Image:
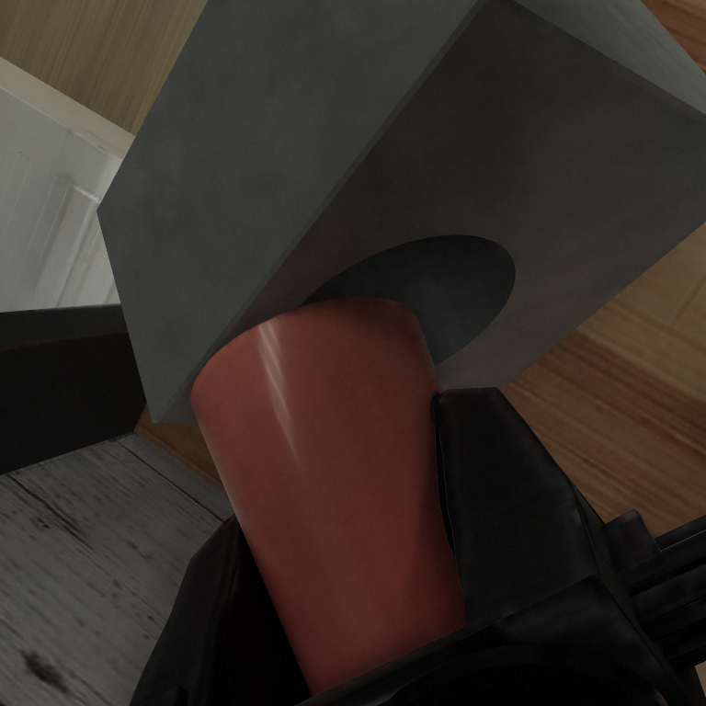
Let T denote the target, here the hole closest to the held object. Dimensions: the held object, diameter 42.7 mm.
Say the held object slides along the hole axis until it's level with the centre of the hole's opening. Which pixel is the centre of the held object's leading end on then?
[306, 365]

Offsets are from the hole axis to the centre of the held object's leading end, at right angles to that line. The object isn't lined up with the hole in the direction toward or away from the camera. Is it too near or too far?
Too far

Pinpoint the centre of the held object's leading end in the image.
[308, 370]

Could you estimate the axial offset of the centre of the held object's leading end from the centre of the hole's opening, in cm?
0.12 cm

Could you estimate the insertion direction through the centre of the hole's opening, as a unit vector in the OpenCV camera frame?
[-0.35, -0.81, 0.47]

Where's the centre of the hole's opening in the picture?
[397, 324]

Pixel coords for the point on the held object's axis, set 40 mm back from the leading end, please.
[391, 585]

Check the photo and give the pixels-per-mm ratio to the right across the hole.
5.6

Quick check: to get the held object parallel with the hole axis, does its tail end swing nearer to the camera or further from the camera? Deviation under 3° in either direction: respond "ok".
ok

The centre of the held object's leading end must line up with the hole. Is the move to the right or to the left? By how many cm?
right, 1.78 cm

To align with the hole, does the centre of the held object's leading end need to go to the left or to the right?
right
